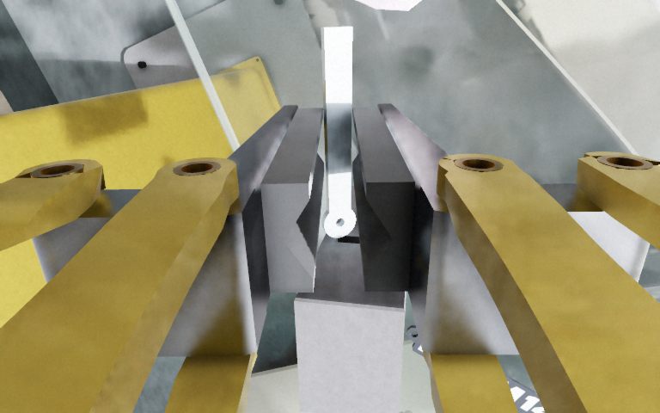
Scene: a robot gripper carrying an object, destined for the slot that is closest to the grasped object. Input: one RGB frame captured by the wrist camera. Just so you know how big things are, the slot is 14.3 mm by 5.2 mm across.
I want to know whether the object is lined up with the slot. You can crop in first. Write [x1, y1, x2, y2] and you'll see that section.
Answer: [270, 110, 430, 270]
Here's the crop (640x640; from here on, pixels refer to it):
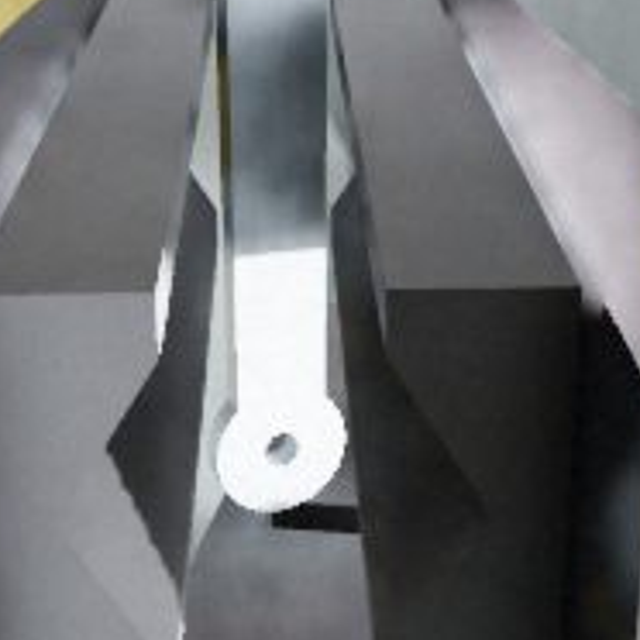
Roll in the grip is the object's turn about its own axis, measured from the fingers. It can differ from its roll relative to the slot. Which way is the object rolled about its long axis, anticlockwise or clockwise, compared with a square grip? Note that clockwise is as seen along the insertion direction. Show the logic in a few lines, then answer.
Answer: Across its leading end, its midline runs from [234, 511] to [318, 493]
Square in the fingers, that would run from [231, 503] to [322, 502]
So it's rolled about 22° anticlockwise
=> Anticlockwise
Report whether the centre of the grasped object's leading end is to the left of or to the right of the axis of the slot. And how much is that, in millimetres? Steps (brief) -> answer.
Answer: Leading end at [277, 502], slot at [349, 519]
Gap along the axis ≈ 0.2 mm
Pushed straight in, it lands at [277, 504]
Its miss has a component of 72.6 px to the left
Scale that way ≈ 11.74 px/mm
Offset = 72.6 / 11.74 = 6.2 mm
=> Left, 6.2 mm
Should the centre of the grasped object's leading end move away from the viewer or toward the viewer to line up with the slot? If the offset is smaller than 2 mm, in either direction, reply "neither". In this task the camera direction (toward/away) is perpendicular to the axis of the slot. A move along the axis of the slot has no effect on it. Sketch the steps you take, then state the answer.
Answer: Leading end at [277, 502], slot at [349, 519]
Gap along the axis ≈ 0.2 mm
Pushed straight in, it lands at [277, 504]
Its miss has a component of 14.8 px away from the viewer
Scale that way ≈ 5.2 px/mm
Offset = 14.8 / 5.2 = 2.8 mm
=> Toward
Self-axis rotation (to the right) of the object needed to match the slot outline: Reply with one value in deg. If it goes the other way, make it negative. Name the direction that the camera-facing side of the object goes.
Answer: -33
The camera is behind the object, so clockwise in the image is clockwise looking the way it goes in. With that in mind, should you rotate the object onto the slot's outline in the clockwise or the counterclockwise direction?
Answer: Rotate it in the clockwise direction.
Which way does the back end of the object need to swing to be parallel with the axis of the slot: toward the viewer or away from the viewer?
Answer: Away
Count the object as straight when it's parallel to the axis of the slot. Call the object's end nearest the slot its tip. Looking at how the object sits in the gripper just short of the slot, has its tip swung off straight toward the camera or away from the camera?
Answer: Its tip has swung 4° away from the camera.
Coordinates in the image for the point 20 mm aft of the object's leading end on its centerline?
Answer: [274, 288]
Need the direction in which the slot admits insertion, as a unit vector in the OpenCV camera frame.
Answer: [0.02, 0.93, 0.37]
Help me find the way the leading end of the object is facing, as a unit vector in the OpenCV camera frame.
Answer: [0.02, 0.90, 0.44]
